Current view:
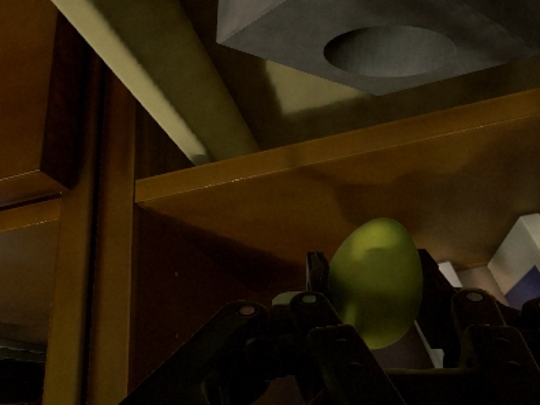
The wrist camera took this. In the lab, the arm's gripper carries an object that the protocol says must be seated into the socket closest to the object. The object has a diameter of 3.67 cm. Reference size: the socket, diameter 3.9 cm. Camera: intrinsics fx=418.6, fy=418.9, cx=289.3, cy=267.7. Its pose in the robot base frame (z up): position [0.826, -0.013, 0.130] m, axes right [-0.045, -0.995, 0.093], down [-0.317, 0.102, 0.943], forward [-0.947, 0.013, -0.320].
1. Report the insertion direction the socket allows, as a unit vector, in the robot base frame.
[0.42, -0.18, -0.89]

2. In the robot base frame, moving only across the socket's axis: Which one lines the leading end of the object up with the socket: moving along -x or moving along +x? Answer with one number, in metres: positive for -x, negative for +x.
-0.0061

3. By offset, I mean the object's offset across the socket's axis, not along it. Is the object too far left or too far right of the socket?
right

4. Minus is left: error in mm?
5.3 mm

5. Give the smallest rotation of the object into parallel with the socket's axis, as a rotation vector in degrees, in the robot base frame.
[2, 30, -5]

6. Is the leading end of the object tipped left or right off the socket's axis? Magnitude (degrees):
6.1° right

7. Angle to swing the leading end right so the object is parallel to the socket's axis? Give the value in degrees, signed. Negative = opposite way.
-6.1

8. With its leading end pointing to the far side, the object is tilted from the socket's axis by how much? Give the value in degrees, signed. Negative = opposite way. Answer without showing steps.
-29.6

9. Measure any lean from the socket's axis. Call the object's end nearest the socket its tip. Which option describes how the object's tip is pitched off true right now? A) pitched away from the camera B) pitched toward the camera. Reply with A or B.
B

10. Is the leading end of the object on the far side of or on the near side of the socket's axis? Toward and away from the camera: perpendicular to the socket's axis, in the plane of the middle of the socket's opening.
far side
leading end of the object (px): (388, 221)
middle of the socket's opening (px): (387, 55)
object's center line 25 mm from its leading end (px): (374, 279)
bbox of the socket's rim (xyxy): [323, 25, 456, 77]
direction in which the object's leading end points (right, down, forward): [0.07, -0.80, -0.60]

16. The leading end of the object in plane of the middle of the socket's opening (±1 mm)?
no
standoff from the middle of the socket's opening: 0.0496 m
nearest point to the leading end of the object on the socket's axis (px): (371, 219)
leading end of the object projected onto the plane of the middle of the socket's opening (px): (404, 64)
